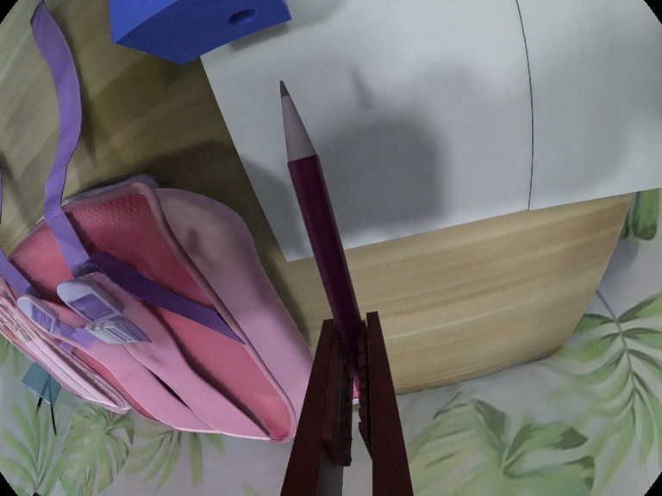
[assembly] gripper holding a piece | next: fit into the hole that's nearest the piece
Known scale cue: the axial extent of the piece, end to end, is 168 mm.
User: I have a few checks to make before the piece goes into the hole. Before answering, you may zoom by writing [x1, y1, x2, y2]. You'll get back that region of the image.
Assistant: [160, 0, 390, 230]
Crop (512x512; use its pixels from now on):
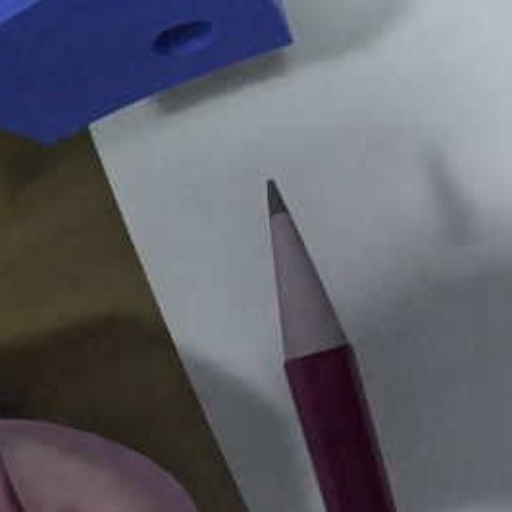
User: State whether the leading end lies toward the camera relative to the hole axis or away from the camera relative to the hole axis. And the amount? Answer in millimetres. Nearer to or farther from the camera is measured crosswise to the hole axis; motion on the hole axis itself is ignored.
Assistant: Toward, 7.9 mm
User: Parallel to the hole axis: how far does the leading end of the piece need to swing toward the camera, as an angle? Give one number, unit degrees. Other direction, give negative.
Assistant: +1
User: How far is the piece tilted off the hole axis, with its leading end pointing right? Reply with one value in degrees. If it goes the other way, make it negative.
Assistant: 0
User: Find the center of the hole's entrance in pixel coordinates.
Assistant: (185, 39)
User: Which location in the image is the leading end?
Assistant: (269, 180)
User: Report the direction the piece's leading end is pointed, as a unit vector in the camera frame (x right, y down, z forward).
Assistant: [-0.25, -0.90, -0.35]
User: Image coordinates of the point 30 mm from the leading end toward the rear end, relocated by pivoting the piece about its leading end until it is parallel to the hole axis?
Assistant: (339, 425)
